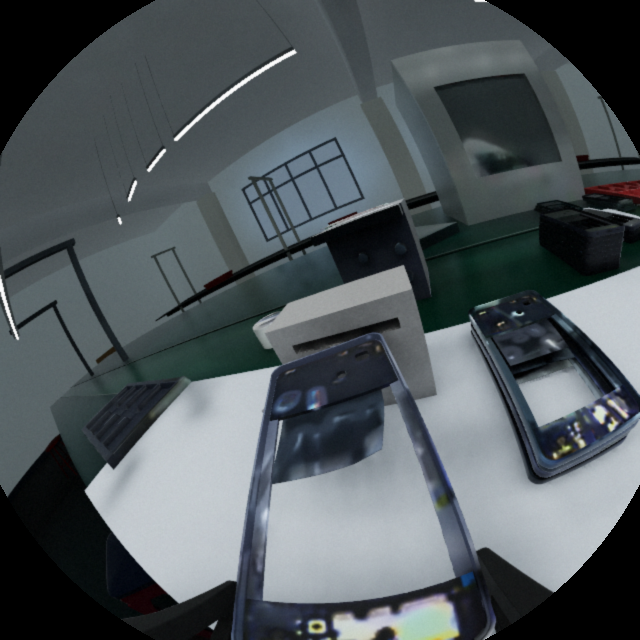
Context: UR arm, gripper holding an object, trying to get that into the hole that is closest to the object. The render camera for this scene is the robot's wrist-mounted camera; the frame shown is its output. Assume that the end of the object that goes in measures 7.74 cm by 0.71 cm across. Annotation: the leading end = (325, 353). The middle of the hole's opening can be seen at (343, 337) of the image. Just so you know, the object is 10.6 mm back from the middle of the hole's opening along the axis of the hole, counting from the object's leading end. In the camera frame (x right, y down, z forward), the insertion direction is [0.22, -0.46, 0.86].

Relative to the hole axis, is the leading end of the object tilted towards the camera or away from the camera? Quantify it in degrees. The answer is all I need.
6° away

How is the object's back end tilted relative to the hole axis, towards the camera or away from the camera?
Towards

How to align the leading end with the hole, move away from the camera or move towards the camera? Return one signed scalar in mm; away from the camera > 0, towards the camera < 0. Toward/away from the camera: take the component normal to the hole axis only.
-9.2

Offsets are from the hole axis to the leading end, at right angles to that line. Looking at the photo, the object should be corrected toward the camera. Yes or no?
Yes

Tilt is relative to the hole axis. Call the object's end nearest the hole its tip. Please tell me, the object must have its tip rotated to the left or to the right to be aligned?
To the right.

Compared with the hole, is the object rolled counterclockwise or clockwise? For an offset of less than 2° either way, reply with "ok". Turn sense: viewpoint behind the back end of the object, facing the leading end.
ok
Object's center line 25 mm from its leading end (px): (328, 376)
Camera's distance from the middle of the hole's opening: 16.9 cm
